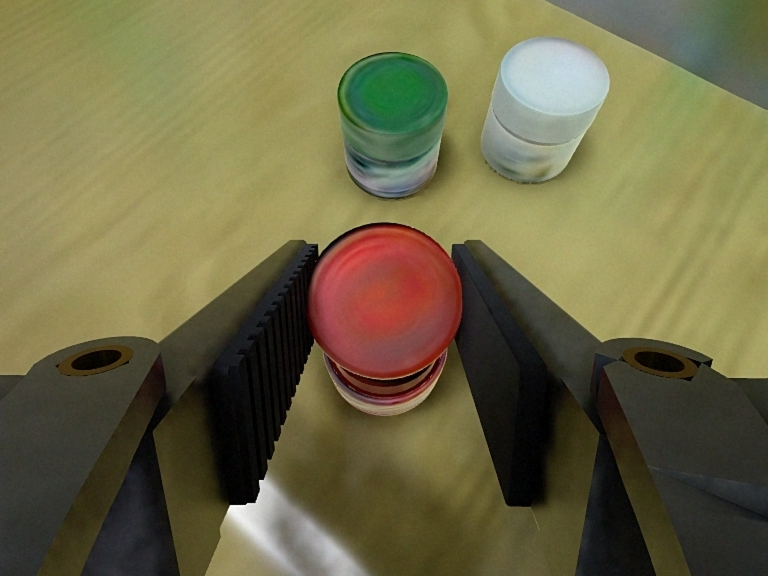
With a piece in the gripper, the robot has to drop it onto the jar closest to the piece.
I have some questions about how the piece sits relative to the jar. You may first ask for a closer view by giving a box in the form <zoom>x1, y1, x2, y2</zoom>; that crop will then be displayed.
<zoom>240, 140, 520, 420</zoom>
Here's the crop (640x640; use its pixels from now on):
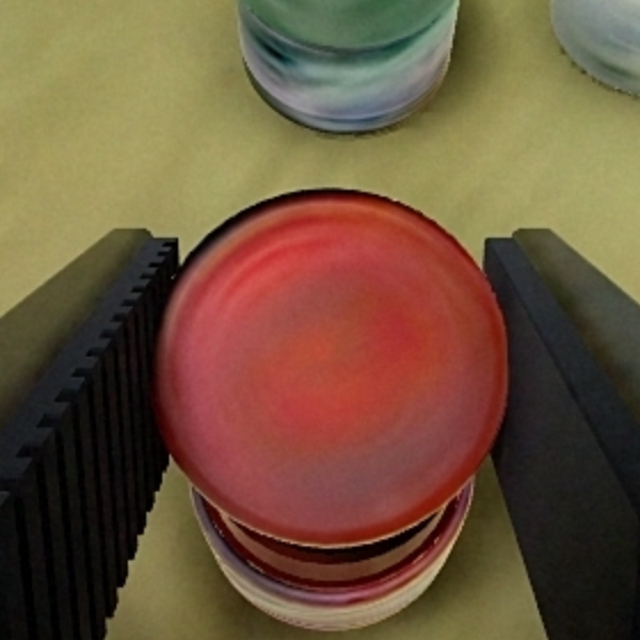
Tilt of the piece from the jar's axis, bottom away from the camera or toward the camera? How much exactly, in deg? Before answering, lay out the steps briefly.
If it were straight, the piece would be seen about 21° from end-on
It's seen about 8° from end-on
Its top leans 21 - 8 = 13° toward the camera, so its bottom points away from the camera
So: 13° away
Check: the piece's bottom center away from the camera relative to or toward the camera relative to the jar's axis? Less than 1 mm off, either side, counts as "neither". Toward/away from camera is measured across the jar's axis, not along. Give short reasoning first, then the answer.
Bottom at (330, 379), jar at (331, 431)
Gap along the axis ≈ 5.5 mm
Pushed straight on, it lands at (330, 397)
Its miss has a component of 33.4 px away from the camera
Scale that way ≈ 8.94 px/mm
Offset = 33.4 / 8.94 = 3.7 mm
So: away
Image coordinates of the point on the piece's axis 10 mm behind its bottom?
(328, 363)
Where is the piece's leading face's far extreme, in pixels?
(330, 219)
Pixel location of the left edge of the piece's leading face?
(165, 378)
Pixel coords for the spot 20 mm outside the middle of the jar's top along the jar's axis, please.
(331, 359)
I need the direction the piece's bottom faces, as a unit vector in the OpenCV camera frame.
[0.02, 0.18, 0.98]
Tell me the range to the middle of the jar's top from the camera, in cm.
11.0 cm
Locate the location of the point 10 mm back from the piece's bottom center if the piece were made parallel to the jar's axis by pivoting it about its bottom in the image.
(330, 340)
